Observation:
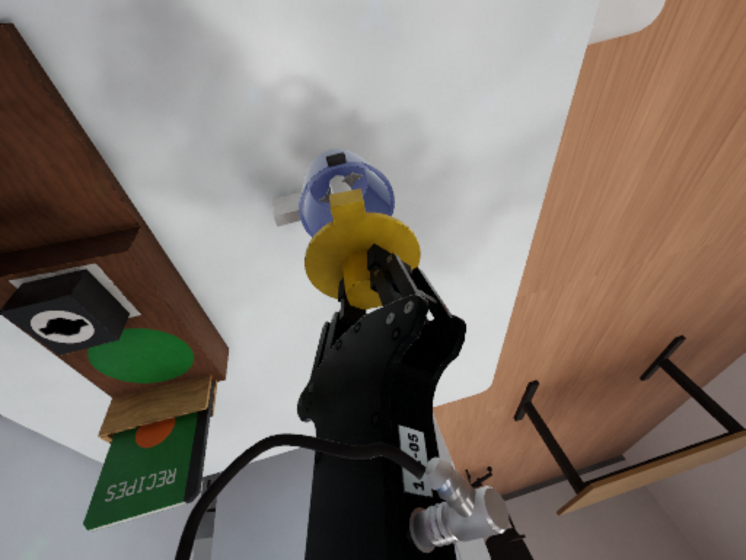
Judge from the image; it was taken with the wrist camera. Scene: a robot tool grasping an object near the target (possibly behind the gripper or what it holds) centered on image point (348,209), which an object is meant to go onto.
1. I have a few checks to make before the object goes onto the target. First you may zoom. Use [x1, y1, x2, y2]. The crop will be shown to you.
[230, 60, 480, 310]
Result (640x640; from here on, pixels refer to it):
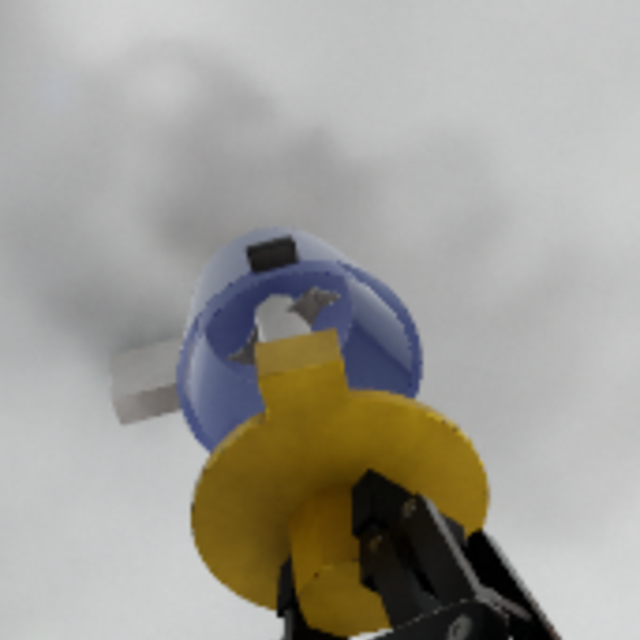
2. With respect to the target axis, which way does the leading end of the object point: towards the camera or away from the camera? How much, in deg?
3 degrees towards
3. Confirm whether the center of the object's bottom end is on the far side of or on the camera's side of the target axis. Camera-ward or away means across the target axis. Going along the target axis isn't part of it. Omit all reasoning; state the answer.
far side
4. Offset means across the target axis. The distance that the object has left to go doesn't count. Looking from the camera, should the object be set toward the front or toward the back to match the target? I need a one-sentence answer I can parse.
It should be set toward the front.
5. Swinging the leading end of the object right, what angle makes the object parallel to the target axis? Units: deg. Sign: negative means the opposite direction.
-7
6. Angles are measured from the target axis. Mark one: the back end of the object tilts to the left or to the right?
left
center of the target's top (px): (304,382)
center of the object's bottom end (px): (337,488)
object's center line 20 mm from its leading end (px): (347,546)
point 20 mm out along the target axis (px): (319,420)
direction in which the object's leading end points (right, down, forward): [-0.14, -0.72, 0.68]
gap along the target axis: 41.1 mm
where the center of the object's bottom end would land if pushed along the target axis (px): (305,402)
